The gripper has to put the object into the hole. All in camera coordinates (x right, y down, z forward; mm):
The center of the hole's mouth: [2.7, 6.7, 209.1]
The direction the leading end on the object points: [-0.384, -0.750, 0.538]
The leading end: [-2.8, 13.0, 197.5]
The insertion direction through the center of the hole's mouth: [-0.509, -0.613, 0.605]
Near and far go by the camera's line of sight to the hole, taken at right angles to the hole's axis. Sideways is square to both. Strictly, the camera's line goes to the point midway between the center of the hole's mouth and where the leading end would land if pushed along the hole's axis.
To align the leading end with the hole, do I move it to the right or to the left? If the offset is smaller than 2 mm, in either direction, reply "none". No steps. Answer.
right
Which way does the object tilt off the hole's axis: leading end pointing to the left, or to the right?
right
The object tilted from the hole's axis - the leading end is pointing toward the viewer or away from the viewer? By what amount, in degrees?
toward, 4 deg
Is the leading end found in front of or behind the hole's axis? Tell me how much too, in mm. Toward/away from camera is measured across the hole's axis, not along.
in front, 8.1 mm
